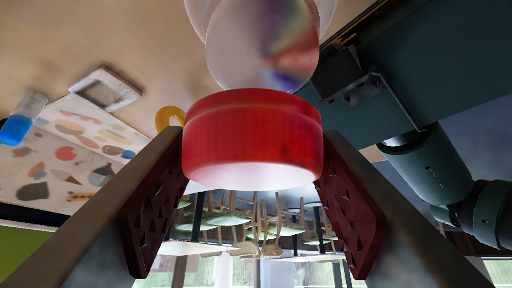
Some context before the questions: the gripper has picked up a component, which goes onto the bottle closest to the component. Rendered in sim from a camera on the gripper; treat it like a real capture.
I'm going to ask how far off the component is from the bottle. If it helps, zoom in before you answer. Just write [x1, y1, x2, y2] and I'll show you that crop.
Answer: [140, 0, 390, 250]
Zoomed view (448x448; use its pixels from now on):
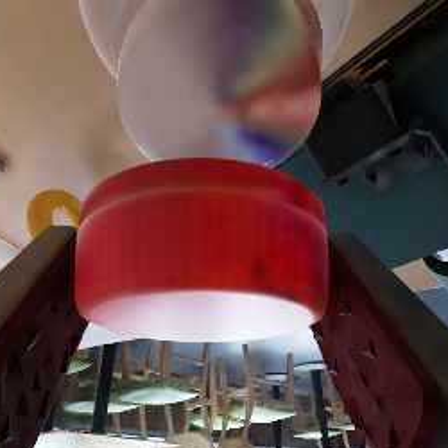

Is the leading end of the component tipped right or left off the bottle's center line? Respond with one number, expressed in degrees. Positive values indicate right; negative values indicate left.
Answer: 0

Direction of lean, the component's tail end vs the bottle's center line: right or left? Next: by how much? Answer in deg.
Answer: 0°

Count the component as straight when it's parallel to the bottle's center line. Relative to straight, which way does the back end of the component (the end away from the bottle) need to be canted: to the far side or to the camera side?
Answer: Camera side

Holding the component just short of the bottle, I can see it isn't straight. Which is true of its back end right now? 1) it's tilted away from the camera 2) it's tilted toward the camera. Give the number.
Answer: 1

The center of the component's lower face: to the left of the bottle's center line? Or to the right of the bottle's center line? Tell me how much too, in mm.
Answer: 2.9 mm left

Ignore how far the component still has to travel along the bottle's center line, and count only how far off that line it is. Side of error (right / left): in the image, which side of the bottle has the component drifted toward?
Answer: Left

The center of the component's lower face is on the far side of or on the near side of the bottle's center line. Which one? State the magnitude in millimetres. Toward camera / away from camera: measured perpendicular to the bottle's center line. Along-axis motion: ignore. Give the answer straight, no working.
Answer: 9.4 mm to the far side

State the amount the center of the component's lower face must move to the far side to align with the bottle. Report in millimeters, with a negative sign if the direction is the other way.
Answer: -9.4
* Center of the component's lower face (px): [202, 226]
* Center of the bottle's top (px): [218, 113]
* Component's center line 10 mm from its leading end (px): [202, 280]
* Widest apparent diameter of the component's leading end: 242 px
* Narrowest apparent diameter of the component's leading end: 111 px
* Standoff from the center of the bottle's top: 17.8 mm
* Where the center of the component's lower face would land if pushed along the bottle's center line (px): [203, 152]
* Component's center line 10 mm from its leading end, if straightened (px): [202, 276]
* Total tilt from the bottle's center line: 9°
